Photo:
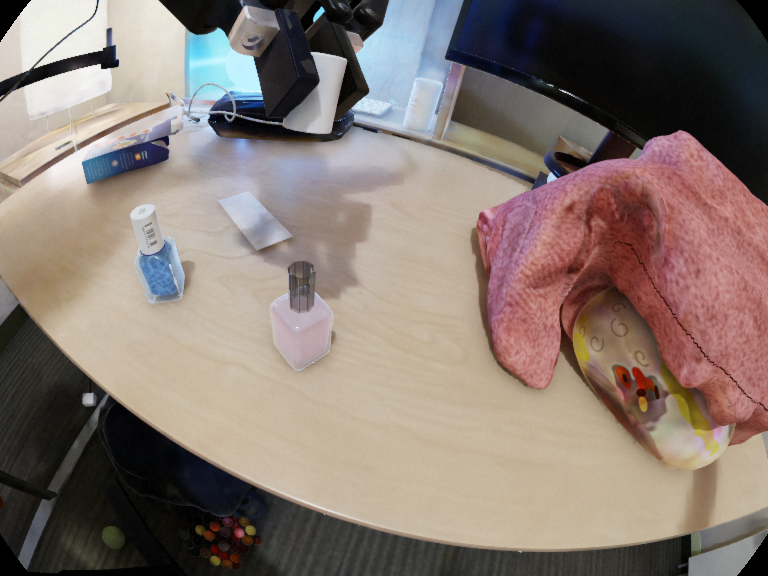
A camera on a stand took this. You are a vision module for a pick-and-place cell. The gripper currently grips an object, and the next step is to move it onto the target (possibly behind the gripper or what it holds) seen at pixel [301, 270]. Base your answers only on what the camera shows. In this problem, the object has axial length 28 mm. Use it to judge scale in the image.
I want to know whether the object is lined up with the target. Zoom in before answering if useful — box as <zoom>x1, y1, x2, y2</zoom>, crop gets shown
<zoom>100, 60, 460, 420</zoom>
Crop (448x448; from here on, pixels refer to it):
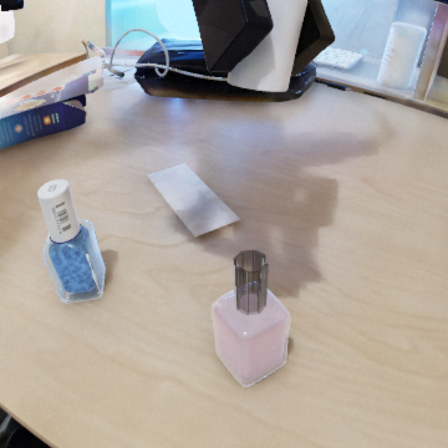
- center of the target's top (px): (250, 261)
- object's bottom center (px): (257, 85)
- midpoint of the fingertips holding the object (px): (275, 51)
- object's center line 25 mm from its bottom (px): (275, 2)
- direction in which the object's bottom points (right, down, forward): [-0.25, 0.78, 0.57]
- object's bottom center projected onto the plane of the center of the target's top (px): (248, 253)
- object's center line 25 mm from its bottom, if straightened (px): (267, 1)
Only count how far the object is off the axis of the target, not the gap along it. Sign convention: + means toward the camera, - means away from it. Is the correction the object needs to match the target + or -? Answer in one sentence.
The correction is +.
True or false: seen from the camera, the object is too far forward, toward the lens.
False
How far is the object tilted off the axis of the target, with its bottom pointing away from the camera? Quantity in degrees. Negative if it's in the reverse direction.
-8
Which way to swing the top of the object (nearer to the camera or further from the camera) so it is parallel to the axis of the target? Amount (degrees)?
nearer, 8°
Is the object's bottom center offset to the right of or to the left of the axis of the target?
left
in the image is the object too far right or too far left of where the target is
too far left
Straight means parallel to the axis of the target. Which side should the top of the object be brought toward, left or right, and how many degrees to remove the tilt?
Left, 5°
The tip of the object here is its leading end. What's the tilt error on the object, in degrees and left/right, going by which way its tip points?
5° left
